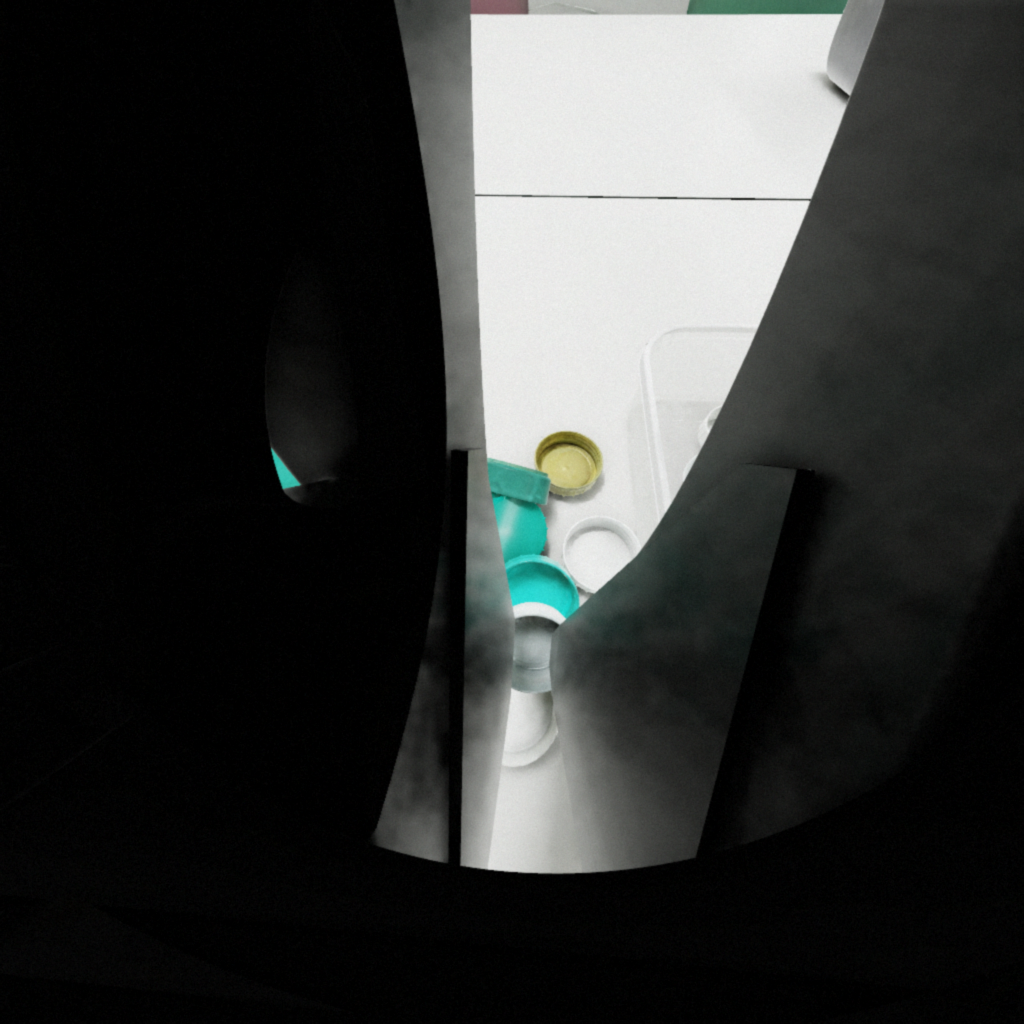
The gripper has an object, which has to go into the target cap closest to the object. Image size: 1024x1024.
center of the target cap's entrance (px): x=532, y=605
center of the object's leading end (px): x=532, y=635
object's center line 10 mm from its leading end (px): x=532, y=654
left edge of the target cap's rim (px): x=487, y=604
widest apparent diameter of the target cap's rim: 89 px
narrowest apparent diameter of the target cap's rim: 81 px
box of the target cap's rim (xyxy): [488, 562, 577, 645]
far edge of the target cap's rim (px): x=532, y=645
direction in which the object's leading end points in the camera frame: [0.07, -0.21, 0.98]
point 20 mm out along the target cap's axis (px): x=532, y=632
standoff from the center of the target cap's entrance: 29.5 mm
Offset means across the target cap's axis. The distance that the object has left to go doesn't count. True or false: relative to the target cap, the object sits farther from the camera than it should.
False
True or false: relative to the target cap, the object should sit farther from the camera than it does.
True
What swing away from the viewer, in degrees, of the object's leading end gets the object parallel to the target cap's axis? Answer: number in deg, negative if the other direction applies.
0
